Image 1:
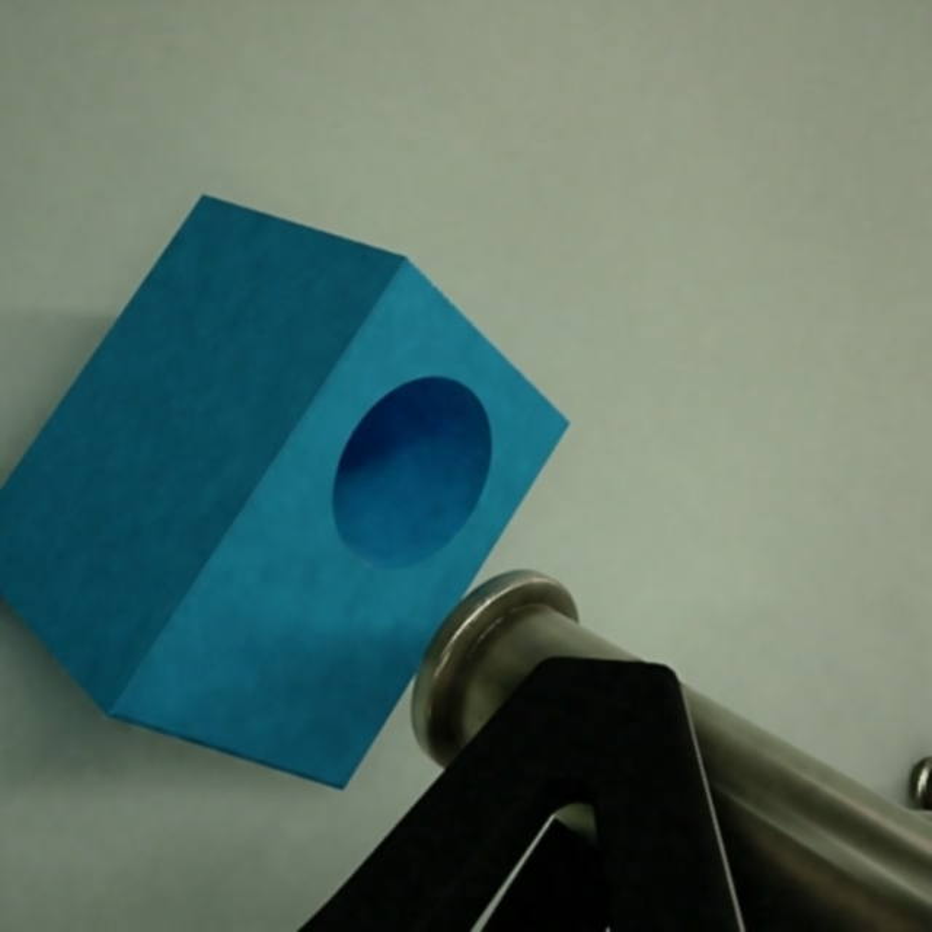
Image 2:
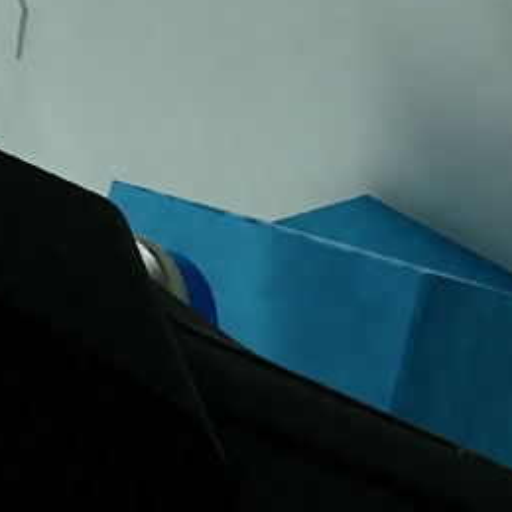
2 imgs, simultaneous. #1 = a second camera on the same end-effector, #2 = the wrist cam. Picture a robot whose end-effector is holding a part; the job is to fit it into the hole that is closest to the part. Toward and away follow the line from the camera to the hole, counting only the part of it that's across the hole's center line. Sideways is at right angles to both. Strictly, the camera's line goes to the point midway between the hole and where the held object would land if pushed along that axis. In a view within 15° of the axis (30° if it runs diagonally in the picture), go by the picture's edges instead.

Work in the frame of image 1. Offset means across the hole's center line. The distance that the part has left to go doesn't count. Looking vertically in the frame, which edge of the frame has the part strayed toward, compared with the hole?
The bottom edge
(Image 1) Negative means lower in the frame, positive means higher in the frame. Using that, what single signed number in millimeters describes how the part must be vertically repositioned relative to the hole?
+16 mm
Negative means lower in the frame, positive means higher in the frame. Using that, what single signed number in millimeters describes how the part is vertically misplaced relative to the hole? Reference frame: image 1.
-16 mm
